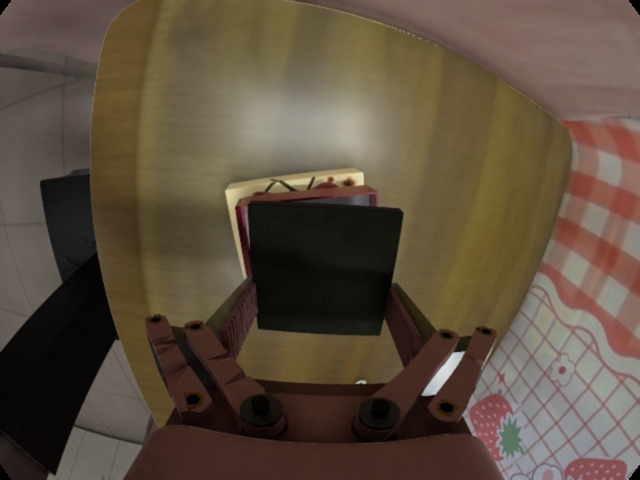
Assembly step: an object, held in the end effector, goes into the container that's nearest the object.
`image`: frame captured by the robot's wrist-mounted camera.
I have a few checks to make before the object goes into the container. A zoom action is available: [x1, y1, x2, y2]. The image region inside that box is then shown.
[190, 130, 440, 380]
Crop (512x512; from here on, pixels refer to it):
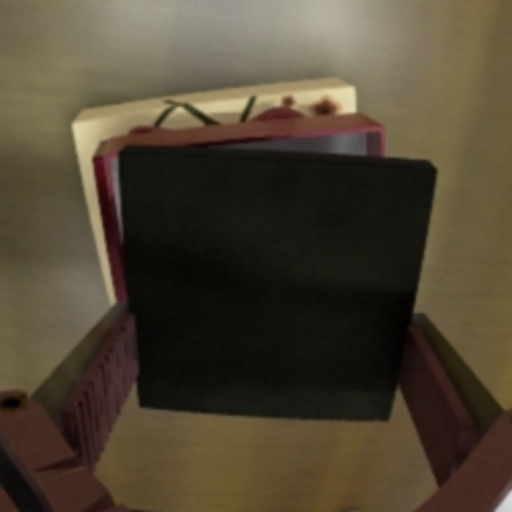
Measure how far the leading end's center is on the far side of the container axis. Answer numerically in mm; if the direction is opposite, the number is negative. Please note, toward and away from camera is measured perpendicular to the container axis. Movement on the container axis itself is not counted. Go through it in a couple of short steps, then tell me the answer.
Leading end at (270, 292), container at (257, 272)
Gap along the axis ≈ 18.5 mm
Pushed straight in, it lands at (259, 262)
Its miss has a component of 9.0 px to the near side
Scale that way ≈ 2.88 px/mm
Offset = 9.0 / 2.88 = 3.1 mm
Answer: -3.1
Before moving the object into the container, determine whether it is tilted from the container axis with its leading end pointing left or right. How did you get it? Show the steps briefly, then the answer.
Leading end at (270, 292)
10 mm back along its center line: (269, 311)
If it were straight, that would be at (278, 310)
The difference has a component of 8.0 px left
At about 3.87 px/mm, that's 8.0 / 3.87 = 2.1 mm
Its back end leans asin(2.1 / 10) = 12° that way, so its leading end points right
Answer: right
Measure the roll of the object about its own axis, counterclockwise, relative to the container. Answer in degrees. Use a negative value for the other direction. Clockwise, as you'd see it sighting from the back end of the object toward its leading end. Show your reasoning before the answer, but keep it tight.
Across its leading end, its midline runs from (133, 283) to (408, 298)
Matched to the container, that would run from (135, 294) to (410, 286)
So it's rolled about 6° clockwise
Answer: -6
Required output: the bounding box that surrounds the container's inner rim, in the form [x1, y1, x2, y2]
[107, 130, 381, 392]
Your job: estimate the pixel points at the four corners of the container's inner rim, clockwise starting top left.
(107, 157), (381, 130), (373, 359), (150, 392)
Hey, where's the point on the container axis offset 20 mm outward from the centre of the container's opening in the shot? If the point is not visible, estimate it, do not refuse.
(269, 305)
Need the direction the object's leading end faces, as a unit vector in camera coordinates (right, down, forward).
[0.04, -0.39, 0.92]
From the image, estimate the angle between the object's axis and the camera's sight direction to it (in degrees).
30
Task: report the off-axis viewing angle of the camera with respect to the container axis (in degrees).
29
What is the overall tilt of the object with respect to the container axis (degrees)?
12
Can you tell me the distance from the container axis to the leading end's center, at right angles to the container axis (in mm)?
3.6
